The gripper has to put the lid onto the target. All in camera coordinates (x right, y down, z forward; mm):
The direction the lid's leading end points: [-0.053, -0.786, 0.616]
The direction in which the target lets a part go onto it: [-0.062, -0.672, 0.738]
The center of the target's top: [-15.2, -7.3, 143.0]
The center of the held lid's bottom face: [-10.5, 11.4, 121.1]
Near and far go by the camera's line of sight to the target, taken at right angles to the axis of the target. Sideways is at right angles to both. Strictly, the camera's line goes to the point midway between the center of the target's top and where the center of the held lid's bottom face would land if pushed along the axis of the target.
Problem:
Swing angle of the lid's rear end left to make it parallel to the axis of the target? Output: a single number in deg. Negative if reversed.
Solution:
0
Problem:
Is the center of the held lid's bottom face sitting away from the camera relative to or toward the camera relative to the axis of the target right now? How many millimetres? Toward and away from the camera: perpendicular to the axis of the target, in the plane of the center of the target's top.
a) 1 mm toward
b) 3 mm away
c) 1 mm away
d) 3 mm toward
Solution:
a
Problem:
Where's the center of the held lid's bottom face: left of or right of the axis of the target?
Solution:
right
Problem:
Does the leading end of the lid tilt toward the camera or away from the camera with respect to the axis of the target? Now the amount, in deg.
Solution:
10 degrees toward
